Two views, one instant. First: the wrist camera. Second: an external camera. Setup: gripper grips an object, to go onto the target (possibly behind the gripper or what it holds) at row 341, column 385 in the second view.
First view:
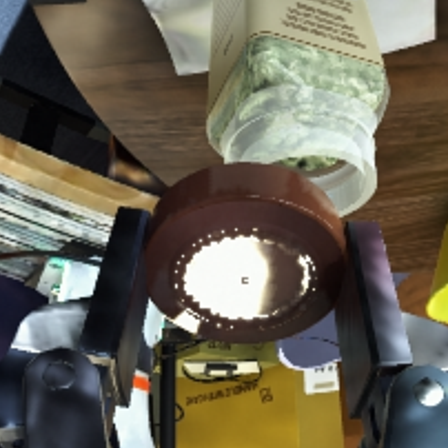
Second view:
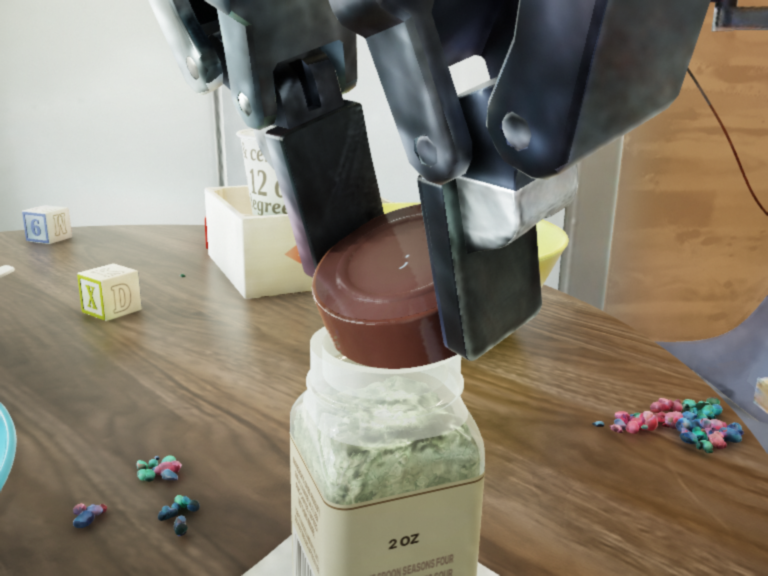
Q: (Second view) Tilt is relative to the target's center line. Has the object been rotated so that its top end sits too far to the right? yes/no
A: no
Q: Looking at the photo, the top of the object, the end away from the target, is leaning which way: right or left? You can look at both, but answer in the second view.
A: left
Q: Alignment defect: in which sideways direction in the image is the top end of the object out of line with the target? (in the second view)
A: Left
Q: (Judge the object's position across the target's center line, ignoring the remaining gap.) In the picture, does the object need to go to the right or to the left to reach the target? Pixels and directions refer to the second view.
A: It needs to go to the left.
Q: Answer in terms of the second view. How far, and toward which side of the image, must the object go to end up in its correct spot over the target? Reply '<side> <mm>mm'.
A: left 8mm
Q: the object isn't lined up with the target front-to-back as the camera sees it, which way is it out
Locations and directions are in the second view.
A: forward, toward the camera
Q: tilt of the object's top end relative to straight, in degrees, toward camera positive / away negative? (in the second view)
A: +18°
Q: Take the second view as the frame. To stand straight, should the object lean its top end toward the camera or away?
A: away
